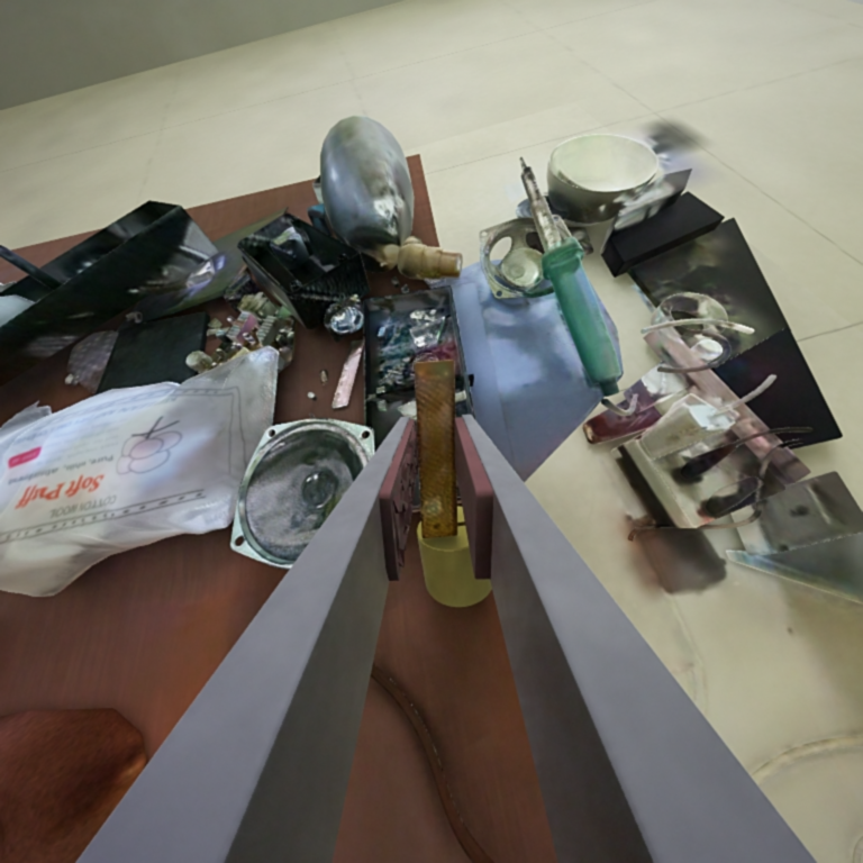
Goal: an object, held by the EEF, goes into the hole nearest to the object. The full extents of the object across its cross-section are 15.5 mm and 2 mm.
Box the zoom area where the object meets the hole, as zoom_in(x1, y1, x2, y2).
zoom_in(330, 410, 550, 630)
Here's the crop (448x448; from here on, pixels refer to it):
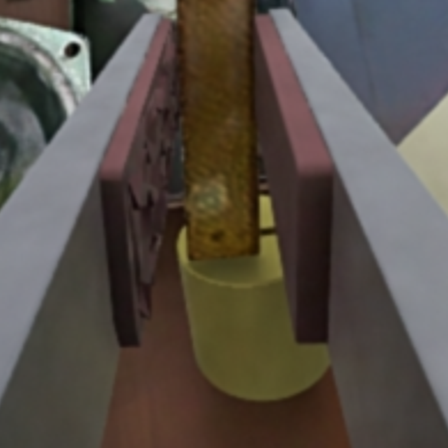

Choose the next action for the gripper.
Tilt the object's back end 5° to the left and 4° away from the viewer, pivoting on its leading end. Move the object 6.5 mm to the right and 9.0 mm away from the viewer. Then slide it straight in.

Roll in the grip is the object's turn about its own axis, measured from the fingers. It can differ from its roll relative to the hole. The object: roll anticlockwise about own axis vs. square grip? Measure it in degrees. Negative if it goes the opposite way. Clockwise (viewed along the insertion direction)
0
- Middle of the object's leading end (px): (223, 258)
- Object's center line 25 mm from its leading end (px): (219, 152)
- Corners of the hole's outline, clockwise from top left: (213, 234), (284, 225), (286, 233), (213, 242)
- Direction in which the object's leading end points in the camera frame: [0.04, 0.96, 0.29]
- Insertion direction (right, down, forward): [0.14, 0.96, 0.22]
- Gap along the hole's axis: 1.2 mm
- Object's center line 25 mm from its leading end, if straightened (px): (206, 149)
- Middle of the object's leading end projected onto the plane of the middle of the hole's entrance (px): (223, 262)
